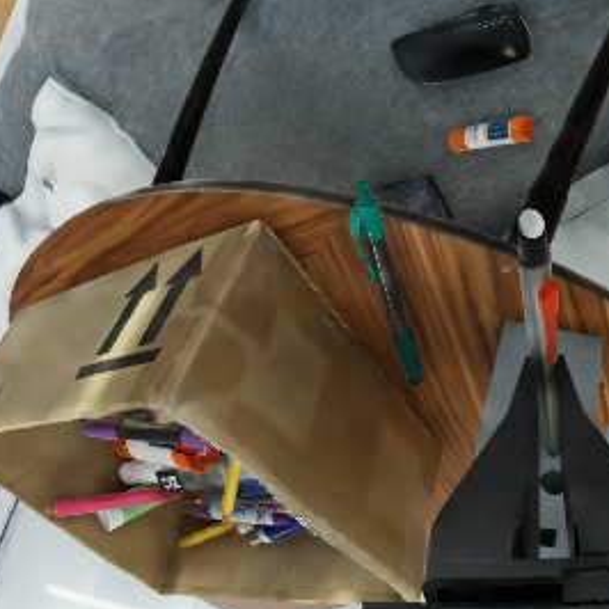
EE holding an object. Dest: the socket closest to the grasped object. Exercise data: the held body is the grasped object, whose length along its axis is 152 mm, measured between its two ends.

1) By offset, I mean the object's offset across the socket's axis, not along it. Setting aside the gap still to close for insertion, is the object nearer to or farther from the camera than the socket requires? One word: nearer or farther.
farther

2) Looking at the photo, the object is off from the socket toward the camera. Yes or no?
No

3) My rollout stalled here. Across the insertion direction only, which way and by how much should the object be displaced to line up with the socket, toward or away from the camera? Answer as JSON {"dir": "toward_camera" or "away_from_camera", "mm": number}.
{"dir": "toward_camera", "mm": 8.1}

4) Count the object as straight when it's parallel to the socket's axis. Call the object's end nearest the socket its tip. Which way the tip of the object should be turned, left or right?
It should be turned to the left.

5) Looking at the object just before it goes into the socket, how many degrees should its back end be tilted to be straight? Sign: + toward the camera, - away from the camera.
-13°

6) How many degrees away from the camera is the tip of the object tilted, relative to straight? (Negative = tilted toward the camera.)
13°

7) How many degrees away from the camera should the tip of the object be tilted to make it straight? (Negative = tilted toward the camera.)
-13°

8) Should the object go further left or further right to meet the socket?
right

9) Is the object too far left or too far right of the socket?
left

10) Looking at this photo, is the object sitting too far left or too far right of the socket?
It's sitting too far left.
